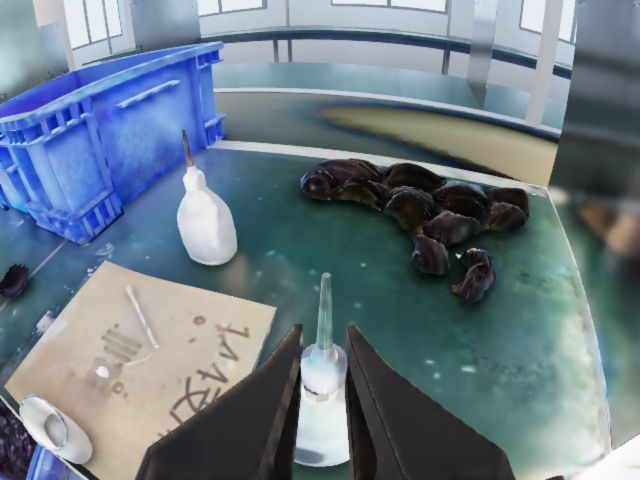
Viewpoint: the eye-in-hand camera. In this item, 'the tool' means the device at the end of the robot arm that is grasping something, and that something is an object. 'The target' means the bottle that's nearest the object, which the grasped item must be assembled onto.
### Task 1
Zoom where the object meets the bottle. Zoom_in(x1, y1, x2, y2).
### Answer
zoom_in(230, 270, 380, 420)
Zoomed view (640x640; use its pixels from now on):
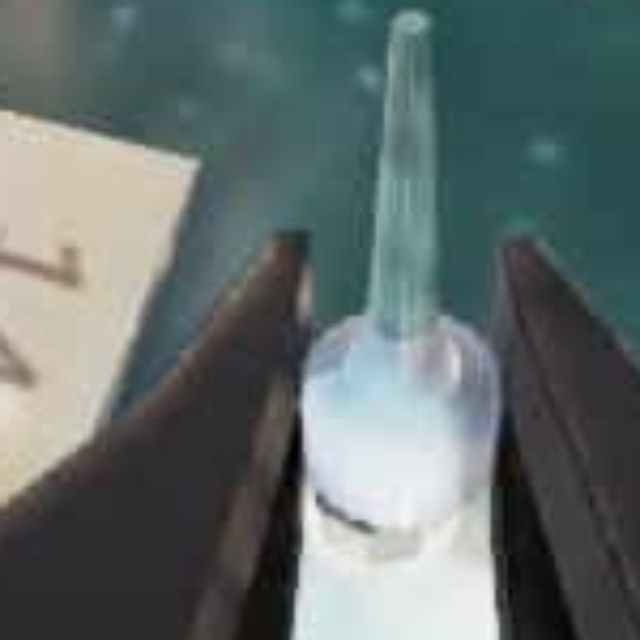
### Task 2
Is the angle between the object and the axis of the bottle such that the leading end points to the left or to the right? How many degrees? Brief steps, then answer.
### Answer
Leading end at [399, 449]
30 mm back along its center line: [405, 209]
If it were straight, that would be at [397, 246]
The difference has a component of 9.6 px to the right
At about 14.89 px/mm, that's 9.6 / 14.89 = 0.6 mm
Its top leans asin(0.6 / 30) = 1° that way, so its leading end points to the left
=> Left, 1 degree
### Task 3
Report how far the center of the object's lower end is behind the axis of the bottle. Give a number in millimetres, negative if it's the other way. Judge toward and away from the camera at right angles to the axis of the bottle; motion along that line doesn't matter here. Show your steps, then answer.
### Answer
Leading end at [399, 449], bottle at [377, 469]
Gap along the axis ≈ 3.1 mm
Pushed straight on, it lands at [399, 465]
Its miss has a component of 3.4 px away from the viewer
Scale that way ≈ 10.27 px/mm
Offset = 3.4 / 10.27 = 0.3 mm
=> 0.3
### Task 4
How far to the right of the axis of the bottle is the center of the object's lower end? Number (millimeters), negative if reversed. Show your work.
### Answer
Leading end at [399, 449], bottle at [377, 469]
Gap along the axis ≈ 3.1 mm
Pushed straight on, it lands at [399, 465]
Its miss has a component of 22.2 px to the right
Scale that way ≈ 11.79 px/mm
Offset = 22.2 / 11.79 = 1.9 mm
=> 1.9
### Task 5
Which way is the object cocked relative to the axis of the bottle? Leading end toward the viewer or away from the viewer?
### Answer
Toward
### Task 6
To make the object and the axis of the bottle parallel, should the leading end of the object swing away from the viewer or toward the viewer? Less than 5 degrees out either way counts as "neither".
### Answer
Away
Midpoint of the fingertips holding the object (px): [401, 287]
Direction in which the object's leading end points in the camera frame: [-0.01, 0.83, 0.55]
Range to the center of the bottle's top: 12.3 cm
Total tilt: 6 degrees
